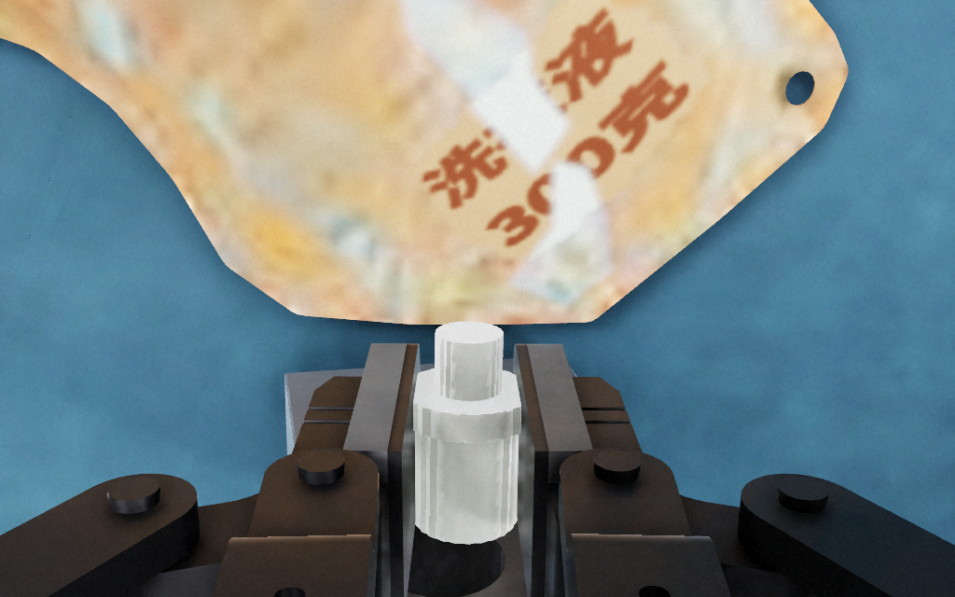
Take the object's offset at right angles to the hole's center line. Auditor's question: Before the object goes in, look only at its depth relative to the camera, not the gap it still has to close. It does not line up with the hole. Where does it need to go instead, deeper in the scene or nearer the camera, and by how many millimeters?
Deeper in the scene, 5.1 mm

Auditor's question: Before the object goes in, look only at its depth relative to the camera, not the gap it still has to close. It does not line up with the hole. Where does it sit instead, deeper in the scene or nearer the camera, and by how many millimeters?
Nearer the camera, 5.1 mm

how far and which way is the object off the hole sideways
3.1 mm right

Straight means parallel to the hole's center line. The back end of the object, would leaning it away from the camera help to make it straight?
No

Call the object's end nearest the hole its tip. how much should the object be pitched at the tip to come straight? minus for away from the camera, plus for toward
-5°
